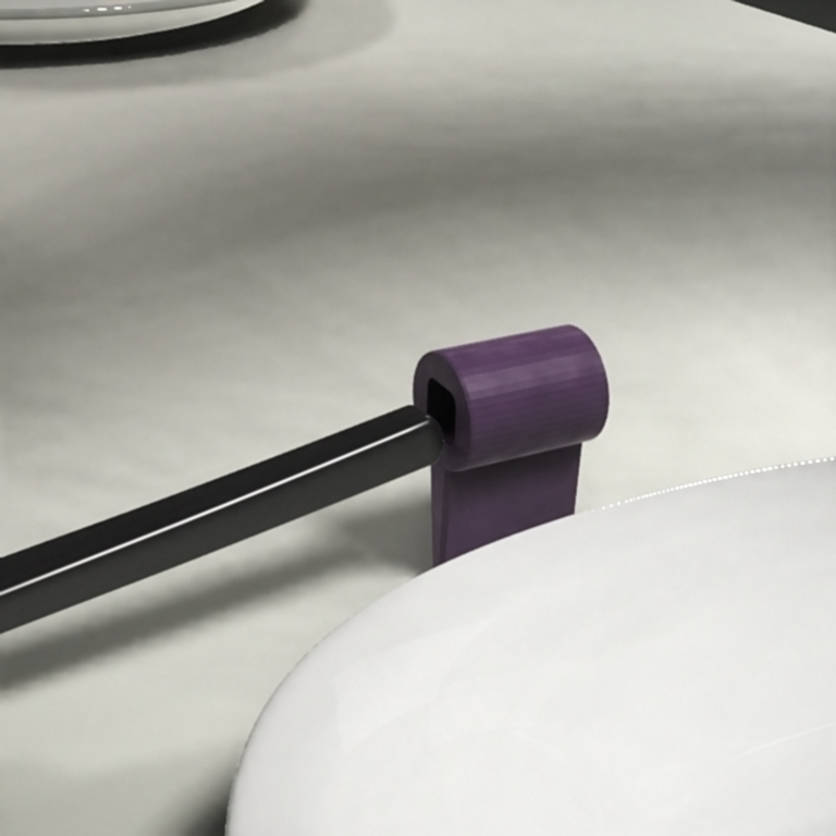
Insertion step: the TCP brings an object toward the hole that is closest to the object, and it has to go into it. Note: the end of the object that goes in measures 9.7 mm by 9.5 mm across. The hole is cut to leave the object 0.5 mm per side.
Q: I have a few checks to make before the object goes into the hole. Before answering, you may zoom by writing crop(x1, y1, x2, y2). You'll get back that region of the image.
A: crop(270, 310, 510, 550)
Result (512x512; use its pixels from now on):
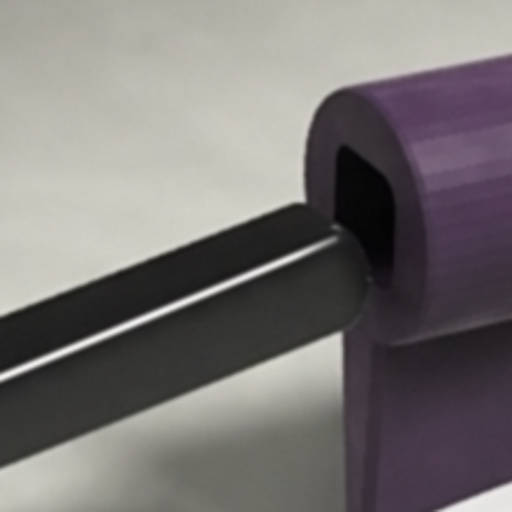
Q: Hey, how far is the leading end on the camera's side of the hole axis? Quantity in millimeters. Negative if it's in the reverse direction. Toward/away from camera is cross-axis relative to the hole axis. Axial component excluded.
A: +0.1
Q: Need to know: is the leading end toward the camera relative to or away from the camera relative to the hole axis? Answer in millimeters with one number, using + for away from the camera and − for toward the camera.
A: -0.1
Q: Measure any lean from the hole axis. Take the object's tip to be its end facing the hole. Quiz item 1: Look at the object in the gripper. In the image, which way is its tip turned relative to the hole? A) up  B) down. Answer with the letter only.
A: A
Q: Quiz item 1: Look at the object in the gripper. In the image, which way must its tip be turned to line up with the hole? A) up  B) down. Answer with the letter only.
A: B
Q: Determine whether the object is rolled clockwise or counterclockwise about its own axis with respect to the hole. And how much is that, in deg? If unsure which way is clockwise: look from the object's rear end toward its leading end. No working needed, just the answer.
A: counterclockwise, 2°
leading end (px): (348, 254)
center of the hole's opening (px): (363, 217)
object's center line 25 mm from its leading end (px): (89, 356)
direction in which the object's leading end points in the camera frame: [0.85, -0.33, 0.41]
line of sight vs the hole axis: 64°
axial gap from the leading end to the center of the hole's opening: 2.2 mm
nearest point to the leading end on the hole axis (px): (341, 222)
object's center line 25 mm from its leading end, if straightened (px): (79, 313)
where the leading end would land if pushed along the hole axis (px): (371, 249)
